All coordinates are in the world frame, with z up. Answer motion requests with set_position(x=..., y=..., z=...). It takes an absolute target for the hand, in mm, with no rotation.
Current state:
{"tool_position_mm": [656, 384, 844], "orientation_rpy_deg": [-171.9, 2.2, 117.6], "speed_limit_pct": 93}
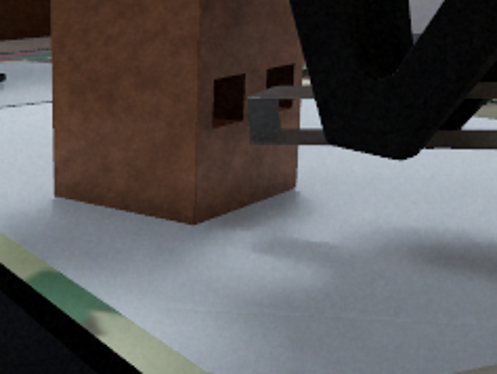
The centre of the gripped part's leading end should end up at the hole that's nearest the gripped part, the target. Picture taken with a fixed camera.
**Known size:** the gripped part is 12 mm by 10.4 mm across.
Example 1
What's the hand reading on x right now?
656
